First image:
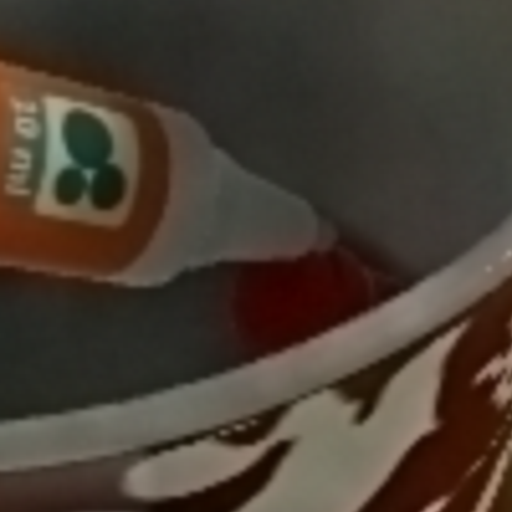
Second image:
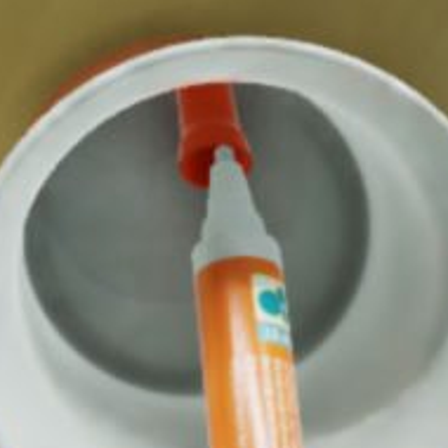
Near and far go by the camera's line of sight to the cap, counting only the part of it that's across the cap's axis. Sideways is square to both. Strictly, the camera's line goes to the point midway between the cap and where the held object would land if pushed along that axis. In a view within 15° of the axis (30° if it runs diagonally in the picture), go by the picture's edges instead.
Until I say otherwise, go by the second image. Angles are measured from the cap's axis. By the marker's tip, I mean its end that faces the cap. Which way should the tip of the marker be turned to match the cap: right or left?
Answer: Left

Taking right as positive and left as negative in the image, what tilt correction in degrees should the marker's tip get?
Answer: -2°

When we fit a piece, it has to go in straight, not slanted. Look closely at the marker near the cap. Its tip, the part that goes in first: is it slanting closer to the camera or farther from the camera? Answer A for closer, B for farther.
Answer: A

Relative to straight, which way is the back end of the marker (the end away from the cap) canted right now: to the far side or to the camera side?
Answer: Far side

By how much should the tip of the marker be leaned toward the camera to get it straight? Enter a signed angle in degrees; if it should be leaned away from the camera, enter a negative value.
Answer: -6°

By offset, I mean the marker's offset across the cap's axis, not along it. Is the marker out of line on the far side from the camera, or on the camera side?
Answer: On the camera side, 8.7 mm.

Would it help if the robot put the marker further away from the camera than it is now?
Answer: Yes

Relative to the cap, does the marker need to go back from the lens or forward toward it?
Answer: Back from the lens, 8.7 mm.

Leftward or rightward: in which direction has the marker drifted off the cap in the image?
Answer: Rightward

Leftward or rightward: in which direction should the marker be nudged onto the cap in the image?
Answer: Leftward

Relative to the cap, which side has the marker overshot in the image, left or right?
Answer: Right
